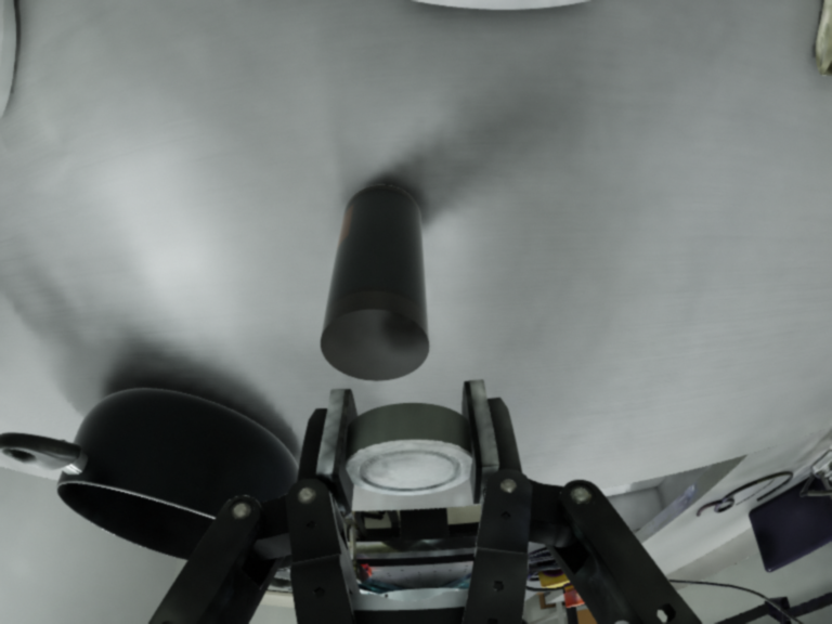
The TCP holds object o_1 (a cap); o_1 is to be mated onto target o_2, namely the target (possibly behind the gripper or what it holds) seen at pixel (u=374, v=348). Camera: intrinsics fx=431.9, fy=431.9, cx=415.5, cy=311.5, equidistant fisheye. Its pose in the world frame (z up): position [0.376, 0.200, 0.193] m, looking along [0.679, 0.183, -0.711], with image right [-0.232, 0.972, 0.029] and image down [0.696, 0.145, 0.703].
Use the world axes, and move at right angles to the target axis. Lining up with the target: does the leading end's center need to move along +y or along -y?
-y
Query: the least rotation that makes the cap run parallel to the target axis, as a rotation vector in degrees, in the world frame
[1, 0, 0]
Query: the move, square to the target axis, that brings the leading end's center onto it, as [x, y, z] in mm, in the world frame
[-0.3, -12.1, 0.0]
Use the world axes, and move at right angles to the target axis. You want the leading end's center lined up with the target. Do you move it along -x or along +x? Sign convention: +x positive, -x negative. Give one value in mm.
-0.3
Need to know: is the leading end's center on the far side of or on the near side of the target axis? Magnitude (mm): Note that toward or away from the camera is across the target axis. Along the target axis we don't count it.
Far side, 2.5 mm
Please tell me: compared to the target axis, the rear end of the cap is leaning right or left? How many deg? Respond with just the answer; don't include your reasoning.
Right, 1°
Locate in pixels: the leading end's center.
(408, 436)
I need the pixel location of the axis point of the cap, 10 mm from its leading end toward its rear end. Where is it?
(409, 464)
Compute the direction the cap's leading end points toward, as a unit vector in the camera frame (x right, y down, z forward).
[-0.05, -0.71, 0.70]
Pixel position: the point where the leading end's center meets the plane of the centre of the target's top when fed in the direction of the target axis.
(406, 353)
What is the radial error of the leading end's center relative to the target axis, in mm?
12.1 mm
